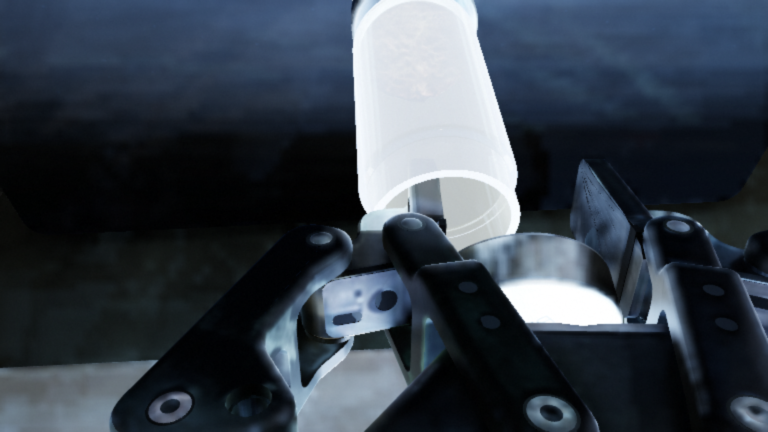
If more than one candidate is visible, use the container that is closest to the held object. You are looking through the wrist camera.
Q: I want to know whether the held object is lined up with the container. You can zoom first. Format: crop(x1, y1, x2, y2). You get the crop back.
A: crop(310, 0, 730, 420)
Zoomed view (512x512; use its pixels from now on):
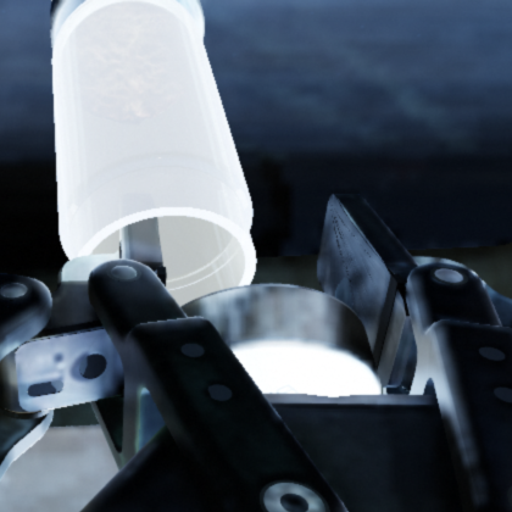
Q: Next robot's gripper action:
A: Swing the held object's back end 4.3° to the right, pivoting on its leading end. Move the held object 14.5 mm to the left and 11.7 mm nearer to the camera. Then push it straight on.
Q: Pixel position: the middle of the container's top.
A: (163, 275)
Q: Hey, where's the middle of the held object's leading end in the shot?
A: (252, 352)
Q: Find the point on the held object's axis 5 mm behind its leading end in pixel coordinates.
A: (256, 373)
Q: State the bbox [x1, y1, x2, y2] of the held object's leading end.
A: [144, 282, 365, 408]
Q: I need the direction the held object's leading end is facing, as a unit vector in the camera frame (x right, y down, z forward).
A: [0.02, -0.74, 0.67]
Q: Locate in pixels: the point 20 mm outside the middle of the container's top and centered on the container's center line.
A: (176, 353)
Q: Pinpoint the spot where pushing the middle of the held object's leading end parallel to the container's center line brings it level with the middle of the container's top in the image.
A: (238, 296)
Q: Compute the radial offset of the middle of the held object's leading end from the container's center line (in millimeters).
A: 18.6 mm
